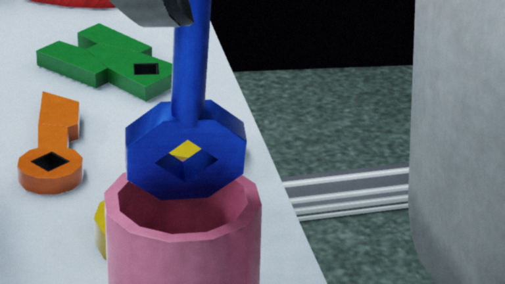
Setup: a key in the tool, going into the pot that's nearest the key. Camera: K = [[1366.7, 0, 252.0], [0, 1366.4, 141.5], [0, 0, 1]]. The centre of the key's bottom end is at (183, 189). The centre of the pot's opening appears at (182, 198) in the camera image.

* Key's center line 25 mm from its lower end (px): (186, 132)
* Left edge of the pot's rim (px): (117, 198)
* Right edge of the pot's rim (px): (248, 198)
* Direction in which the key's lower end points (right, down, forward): [-0.07, 0.68, 0.73]
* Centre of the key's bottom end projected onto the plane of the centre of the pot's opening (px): (183, 198)
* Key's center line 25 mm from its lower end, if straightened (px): (182, 115)
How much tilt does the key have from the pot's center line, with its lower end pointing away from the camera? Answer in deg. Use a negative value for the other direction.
18
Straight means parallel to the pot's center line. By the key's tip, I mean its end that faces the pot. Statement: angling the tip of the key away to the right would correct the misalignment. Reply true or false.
true
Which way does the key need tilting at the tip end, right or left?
Right
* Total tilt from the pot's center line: 18°
